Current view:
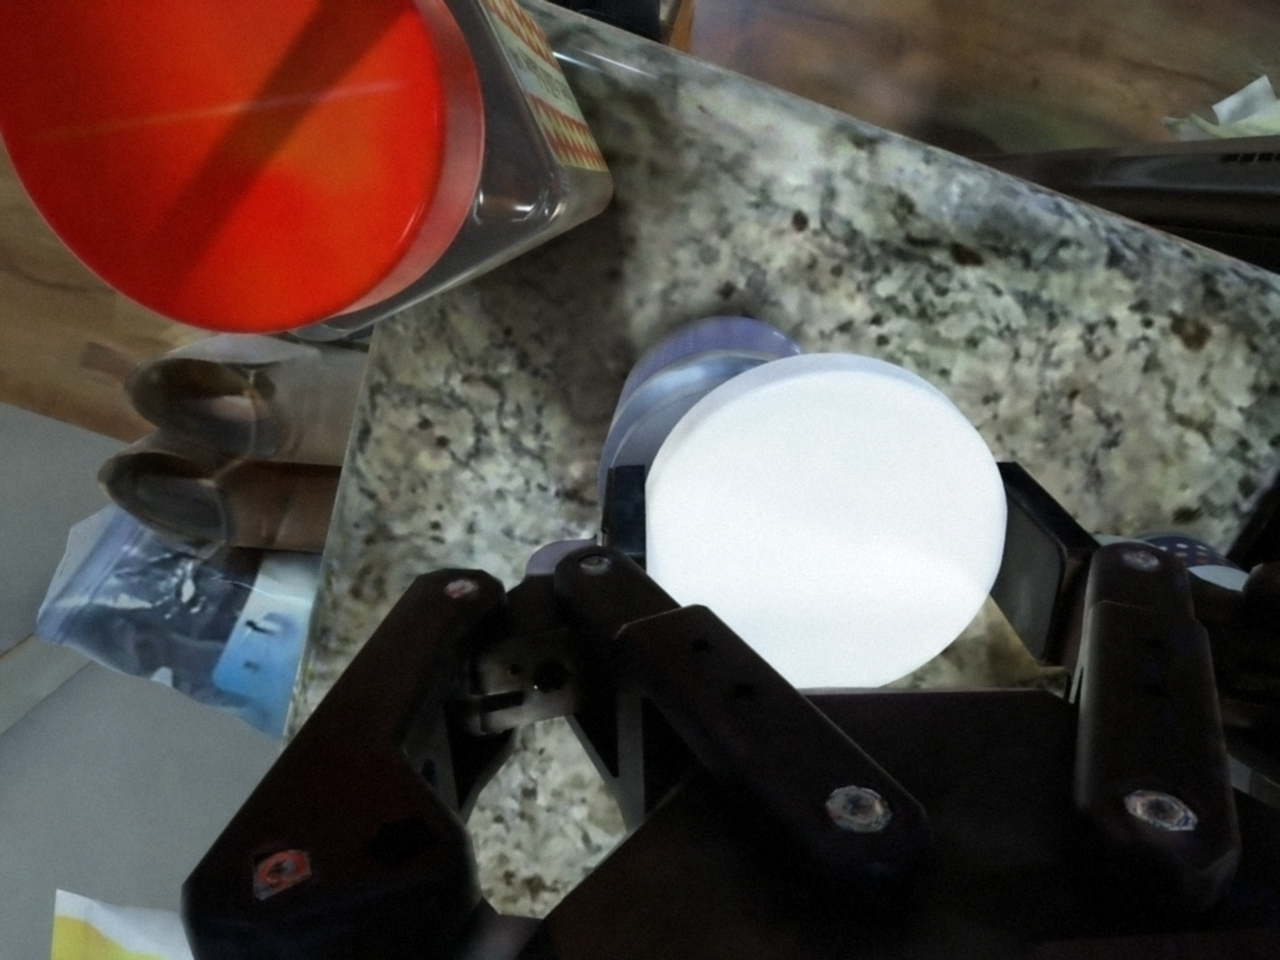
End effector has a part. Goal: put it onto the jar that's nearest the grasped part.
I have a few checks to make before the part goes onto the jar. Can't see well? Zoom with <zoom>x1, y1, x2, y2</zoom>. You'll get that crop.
<zoom>440, 180, 1160, 900</zoom>
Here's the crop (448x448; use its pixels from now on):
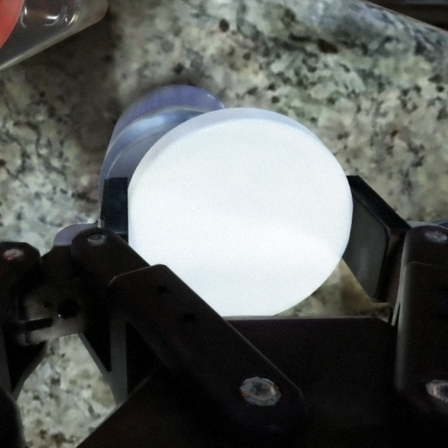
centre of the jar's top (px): [182, 207]
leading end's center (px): [231, 213]
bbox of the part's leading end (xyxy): [124, 107, 340, 303]
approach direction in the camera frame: [0.05, -0.34, 0.94]
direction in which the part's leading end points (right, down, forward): [0.02, -0.38, 0.93]
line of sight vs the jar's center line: 22.5 degrees
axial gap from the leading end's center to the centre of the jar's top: 25.6 mm
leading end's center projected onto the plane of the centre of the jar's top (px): [221, 184]

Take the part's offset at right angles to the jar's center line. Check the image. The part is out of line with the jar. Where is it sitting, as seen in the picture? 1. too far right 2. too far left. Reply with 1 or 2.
1

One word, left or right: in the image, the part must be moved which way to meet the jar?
left

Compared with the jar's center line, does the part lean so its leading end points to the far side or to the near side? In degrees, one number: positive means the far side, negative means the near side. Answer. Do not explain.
-2.6

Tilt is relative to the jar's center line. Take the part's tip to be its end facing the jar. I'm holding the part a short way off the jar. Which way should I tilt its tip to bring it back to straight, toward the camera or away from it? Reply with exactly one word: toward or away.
away

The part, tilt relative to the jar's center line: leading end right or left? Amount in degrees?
1.1 degrees left

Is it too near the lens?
Yes

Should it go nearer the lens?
No
